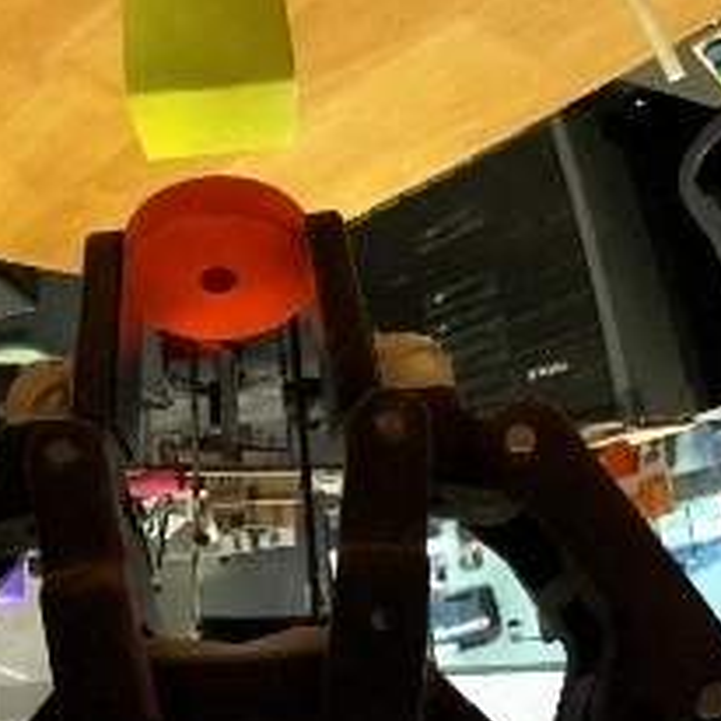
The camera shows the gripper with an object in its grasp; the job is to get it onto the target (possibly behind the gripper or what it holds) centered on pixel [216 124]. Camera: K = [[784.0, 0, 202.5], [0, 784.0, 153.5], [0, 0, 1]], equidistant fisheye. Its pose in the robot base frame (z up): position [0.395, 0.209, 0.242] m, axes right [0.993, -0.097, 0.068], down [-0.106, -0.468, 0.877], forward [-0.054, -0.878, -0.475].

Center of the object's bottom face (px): (217, 242)
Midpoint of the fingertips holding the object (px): (218, 249)
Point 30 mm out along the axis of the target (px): (227, 259)
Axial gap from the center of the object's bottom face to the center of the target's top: 27.3 mm
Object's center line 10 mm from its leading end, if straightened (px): (221, 291)
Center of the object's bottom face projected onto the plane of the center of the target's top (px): (207, 119)

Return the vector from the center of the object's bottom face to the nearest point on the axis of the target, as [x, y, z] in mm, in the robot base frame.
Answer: [1.6, -2.3, 0.0]

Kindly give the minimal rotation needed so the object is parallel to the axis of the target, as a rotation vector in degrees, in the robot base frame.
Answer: [21, 0, 0]

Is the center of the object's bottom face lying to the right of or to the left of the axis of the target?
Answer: Left

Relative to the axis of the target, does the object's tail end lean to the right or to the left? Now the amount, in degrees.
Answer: Left, 1°

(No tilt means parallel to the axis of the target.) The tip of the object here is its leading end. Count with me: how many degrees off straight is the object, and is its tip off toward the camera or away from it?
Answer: 21 degrees, away from the camera.

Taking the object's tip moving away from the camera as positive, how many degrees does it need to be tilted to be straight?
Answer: -21°

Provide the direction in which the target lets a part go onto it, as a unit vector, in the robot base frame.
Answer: [0.00, 0.00, -1.00]
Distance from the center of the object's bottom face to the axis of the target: 2.8 mm
